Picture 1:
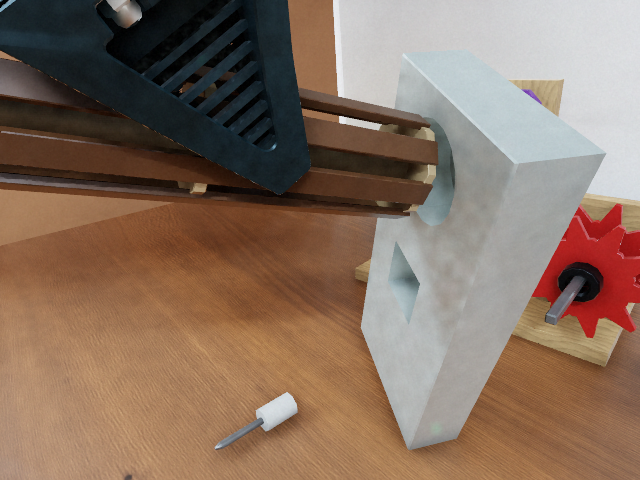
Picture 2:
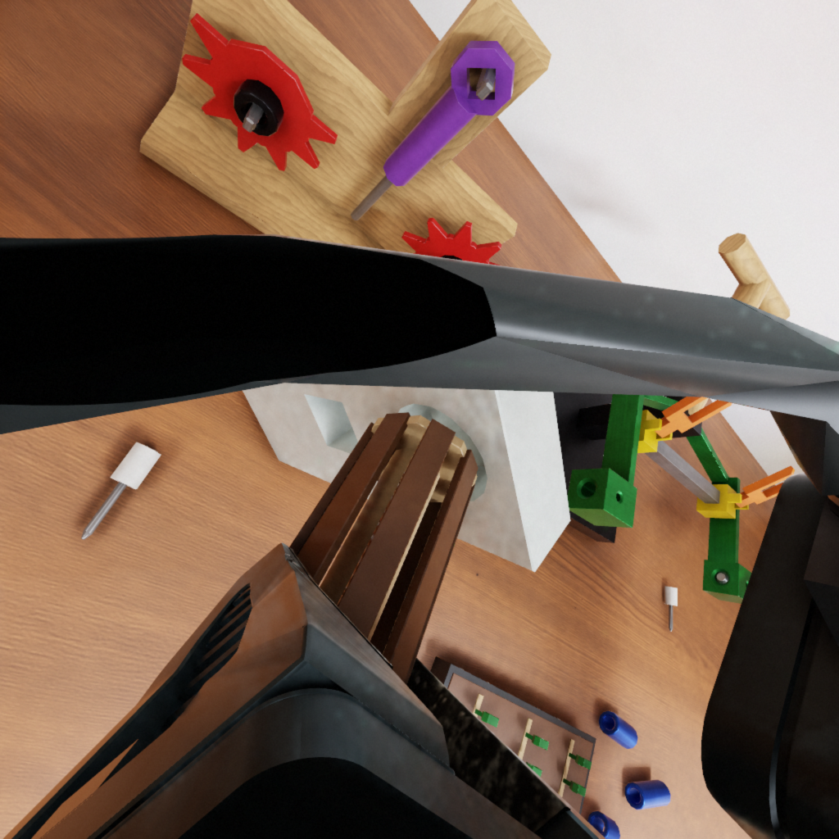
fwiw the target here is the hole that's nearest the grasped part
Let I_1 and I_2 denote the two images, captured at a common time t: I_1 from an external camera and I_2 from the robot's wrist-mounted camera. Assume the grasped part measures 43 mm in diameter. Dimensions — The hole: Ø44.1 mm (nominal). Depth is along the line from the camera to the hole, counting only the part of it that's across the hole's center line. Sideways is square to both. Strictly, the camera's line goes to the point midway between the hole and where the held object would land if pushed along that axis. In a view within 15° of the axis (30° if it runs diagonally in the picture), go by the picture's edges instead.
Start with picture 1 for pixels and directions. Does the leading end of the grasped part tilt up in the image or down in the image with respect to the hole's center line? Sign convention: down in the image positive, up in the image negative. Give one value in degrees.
+11

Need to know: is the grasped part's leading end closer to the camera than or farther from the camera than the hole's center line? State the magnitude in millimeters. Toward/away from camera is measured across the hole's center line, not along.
Farther, 3.6 mm

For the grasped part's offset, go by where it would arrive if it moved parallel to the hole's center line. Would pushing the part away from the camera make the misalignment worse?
Yes

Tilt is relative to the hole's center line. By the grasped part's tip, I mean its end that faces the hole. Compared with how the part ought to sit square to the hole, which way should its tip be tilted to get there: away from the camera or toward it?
Toward it

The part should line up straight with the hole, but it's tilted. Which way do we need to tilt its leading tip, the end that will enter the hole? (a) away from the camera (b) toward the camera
b
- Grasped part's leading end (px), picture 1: (401, 166)
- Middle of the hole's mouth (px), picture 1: (427, 172)
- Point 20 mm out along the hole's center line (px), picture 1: (382, 177)
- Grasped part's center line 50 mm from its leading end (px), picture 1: (293, 150)
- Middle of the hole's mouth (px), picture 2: (437, 454)
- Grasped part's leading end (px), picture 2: (419, 459)
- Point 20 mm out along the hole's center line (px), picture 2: (402, 486)
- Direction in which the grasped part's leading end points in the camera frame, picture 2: [0.34, -0.63, 0.70]
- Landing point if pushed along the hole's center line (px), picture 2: (435, 444)
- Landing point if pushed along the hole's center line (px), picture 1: (422, 164)
